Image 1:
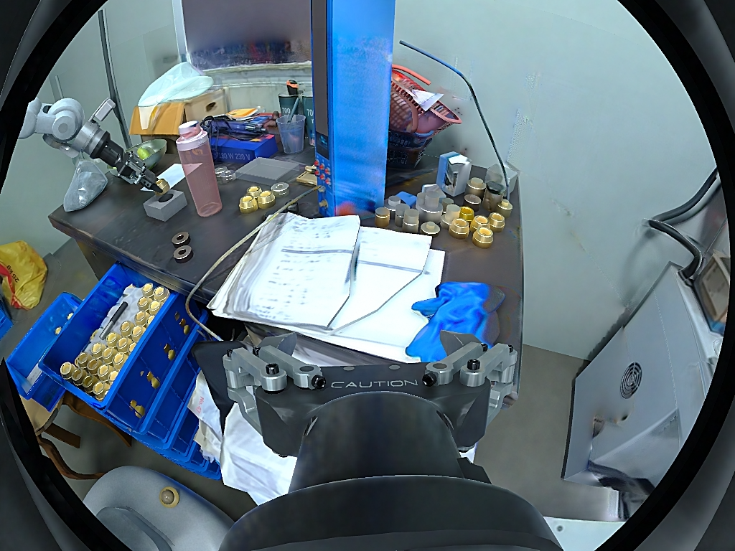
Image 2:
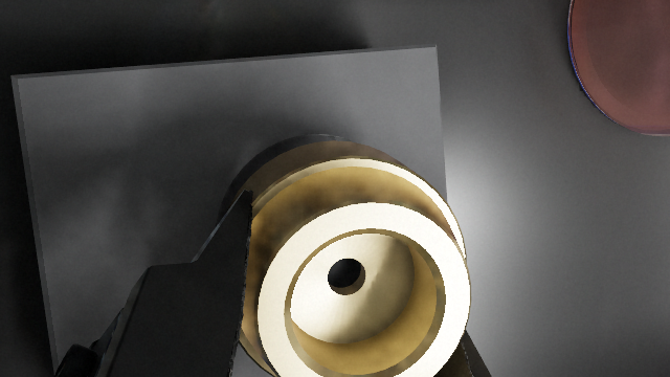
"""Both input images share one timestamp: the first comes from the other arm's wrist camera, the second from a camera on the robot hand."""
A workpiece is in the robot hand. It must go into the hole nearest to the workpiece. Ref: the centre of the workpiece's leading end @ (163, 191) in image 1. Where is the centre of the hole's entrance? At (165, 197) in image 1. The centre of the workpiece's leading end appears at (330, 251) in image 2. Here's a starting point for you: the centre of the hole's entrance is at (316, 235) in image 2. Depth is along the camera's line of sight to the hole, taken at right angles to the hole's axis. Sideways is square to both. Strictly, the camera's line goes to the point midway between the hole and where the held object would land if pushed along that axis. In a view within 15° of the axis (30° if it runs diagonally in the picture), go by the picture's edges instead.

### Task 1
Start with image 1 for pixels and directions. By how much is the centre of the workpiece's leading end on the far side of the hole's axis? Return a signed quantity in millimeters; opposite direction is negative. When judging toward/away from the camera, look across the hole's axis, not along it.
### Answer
3

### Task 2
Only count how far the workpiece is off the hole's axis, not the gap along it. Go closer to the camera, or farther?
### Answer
Closer.
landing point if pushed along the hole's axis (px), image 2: (303, 234)

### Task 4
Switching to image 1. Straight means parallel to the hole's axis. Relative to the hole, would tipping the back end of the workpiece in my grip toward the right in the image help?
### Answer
Yes

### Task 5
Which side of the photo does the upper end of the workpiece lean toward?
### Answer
The left.

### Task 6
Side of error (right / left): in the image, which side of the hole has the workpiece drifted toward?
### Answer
Left
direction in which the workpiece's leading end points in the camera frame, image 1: [0.14, 0.67, 0.73]
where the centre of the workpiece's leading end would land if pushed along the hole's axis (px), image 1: (165, 197)
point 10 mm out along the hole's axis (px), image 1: (164, 194)
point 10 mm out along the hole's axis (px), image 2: (331, 244)
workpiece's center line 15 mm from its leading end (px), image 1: (160, 186)

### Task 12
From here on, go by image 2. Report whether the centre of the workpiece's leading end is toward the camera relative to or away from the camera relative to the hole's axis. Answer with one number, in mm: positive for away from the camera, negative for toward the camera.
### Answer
-3

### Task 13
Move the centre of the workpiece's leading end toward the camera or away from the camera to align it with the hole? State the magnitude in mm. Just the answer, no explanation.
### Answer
3 mm away
